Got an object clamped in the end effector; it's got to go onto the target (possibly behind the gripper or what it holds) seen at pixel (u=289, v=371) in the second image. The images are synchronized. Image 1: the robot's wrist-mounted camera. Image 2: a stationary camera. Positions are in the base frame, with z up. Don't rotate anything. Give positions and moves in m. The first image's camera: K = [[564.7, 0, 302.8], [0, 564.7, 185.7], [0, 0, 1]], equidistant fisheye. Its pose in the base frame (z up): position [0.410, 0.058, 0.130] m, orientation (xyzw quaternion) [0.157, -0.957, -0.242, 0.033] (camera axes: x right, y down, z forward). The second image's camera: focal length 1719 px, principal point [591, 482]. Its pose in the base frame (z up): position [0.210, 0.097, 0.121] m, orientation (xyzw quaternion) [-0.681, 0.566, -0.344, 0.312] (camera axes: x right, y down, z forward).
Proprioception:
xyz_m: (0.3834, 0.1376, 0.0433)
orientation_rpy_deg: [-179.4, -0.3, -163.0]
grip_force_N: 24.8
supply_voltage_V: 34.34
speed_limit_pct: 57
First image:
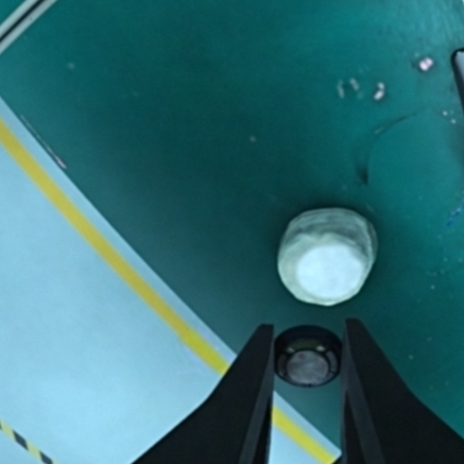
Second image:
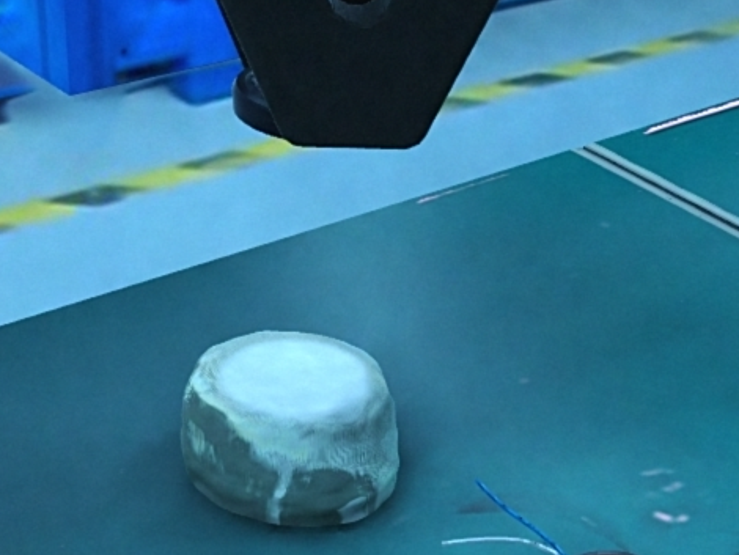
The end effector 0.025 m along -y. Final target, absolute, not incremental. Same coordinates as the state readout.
(0.3834, 0.1126, 0.0433)

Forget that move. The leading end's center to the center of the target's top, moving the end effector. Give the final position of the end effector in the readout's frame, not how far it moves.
(0.3785, 0.1377, 0.0132)
